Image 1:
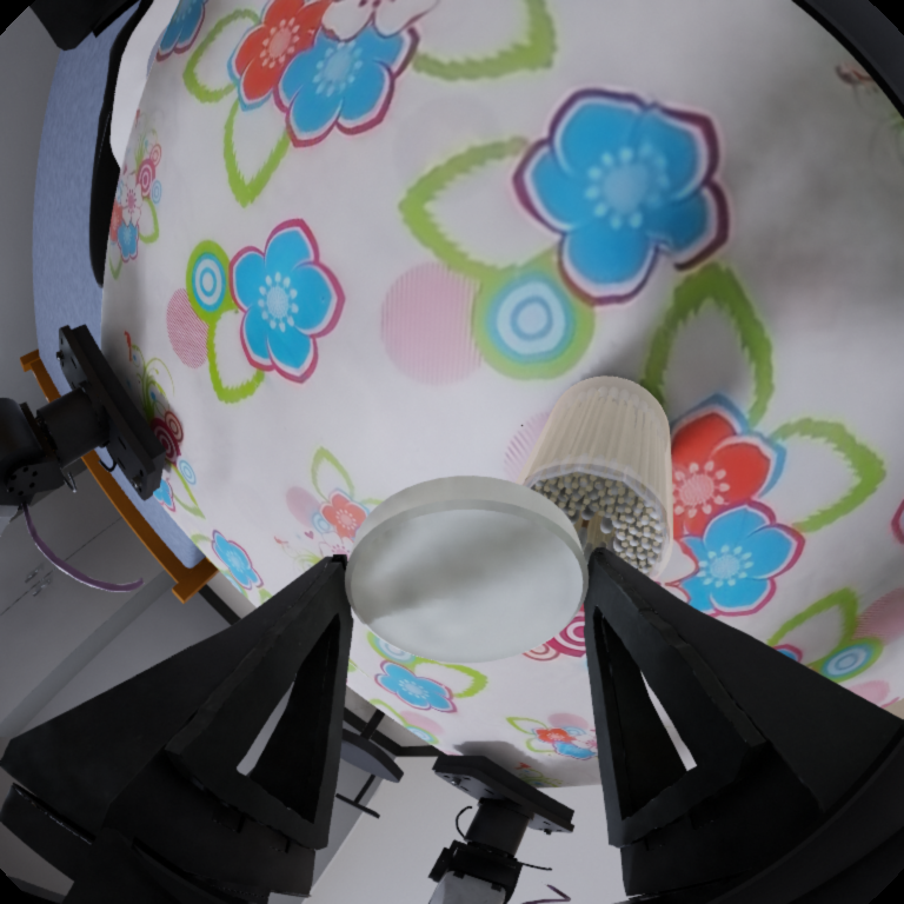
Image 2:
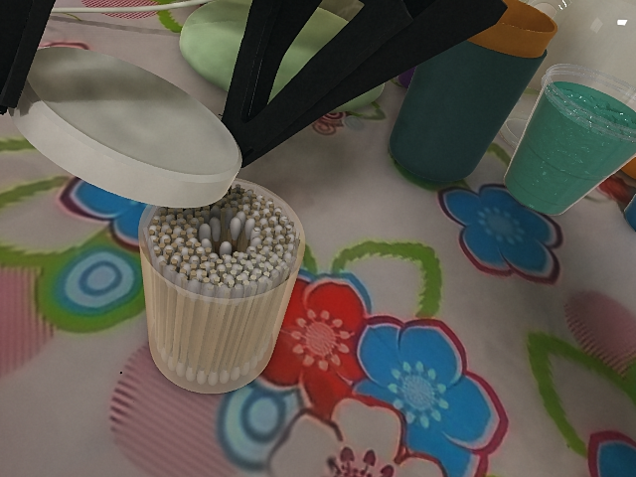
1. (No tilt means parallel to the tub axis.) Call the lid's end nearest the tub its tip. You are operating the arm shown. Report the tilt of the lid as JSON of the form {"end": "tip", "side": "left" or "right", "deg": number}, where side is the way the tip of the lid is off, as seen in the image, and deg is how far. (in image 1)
{"end": "tip", "side": "left", "deg": 23}
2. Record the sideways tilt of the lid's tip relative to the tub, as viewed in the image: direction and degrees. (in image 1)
Left, 23°
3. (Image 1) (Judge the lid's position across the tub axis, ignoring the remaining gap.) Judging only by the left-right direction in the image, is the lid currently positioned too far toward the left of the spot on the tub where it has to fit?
Yes
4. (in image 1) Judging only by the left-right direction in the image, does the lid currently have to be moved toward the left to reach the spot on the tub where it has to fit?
No
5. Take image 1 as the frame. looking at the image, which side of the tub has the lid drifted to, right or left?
left
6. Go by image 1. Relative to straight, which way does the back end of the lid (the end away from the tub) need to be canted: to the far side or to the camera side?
Far side
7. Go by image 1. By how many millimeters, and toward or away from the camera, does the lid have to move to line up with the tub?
5 mm away from the camera.
